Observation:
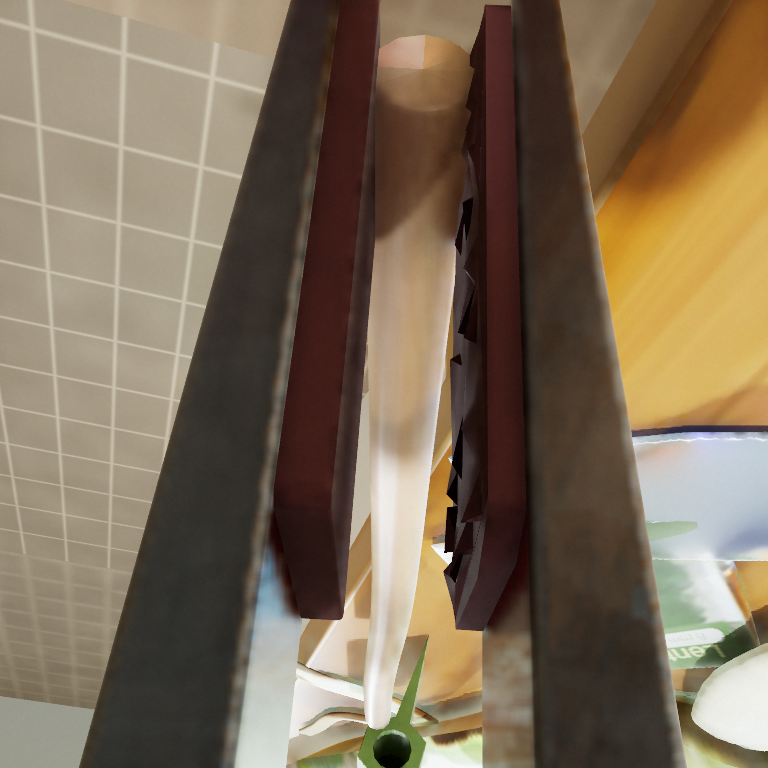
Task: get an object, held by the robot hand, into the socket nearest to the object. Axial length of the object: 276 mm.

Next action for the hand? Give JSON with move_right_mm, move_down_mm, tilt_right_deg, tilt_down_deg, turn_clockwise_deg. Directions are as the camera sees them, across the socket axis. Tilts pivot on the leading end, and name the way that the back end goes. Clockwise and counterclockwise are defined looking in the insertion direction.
{"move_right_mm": 5.7, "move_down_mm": 5.4, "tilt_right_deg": 0, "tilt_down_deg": -6, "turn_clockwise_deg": 0}

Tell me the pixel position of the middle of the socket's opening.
(392, 749)

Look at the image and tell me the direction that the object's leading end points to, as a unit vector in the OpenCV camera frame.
[-0.02, 0.51, 0.86]

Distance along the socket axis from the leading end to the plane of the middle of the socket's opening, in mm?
Unclear from nearly end-on: roughly 0 to 31 mm. A look from the side would help.

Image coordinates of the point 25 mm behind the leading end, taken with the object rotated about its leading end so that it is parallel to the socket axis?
(378, 694)

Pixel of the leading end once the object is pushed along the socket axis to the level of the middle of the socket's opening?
(376, 733)

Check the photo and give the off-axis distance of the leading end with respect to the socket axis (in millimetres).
7.8
